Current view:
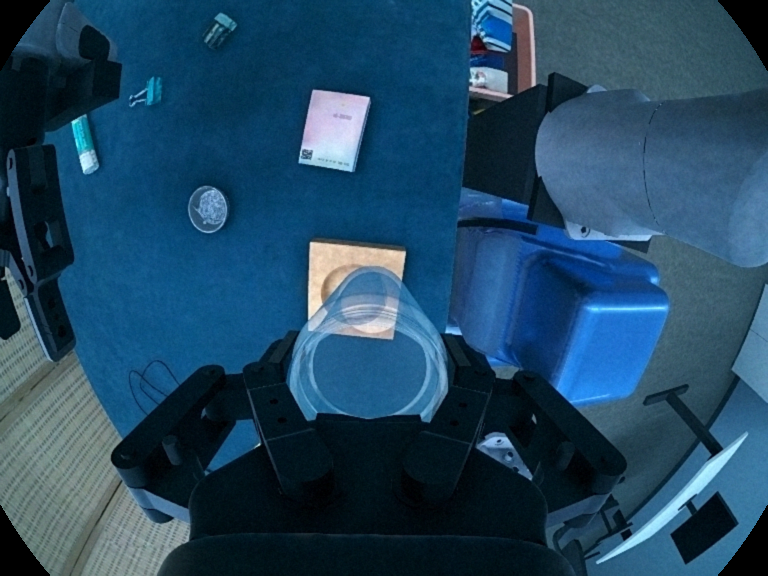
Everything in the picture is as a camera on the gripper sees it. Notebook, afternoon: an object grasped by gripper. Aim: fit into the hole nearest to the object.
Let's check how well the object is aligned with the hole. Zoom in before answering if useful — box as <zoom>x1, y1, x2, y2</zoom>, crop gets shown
<zoom>200, 156, 620, 576</zoom>
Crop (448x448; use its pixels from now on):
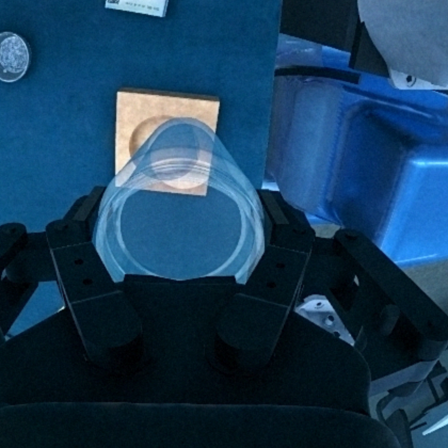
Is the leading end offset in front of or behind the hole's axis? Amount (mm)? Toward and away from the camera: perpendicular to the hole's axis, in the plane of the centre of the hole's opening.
In front, 7 mm
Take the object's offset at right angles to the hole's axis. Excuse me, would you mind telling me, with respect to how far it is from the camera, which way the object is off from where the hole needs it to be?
Too near the camera
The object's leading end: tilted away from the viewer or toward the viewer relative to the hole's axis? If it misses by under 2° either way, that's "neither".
Away
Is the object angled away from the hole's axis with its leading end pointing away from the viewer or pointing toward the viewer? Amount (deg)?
Away, 14°
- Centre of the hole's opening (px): (163, 149)
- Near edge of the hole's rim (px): (168, 115)
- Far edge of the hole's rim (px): (160, 180)
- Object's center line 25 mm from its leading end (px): (183, 158)
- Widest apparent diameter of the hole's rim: 71 px
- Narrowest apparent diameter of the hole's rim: 65 px
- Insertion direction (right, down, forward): [-0.01, -0.38, 0.92]
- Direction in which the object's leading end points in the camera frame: [-0.03, -0.15, 0.99]
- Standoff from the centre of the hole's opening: 19 mm
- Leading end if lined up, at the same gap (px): (162, 157)
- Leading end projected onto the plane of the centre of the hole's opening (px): (184, 145)
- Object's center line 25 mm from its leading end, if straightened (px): (183, 165)
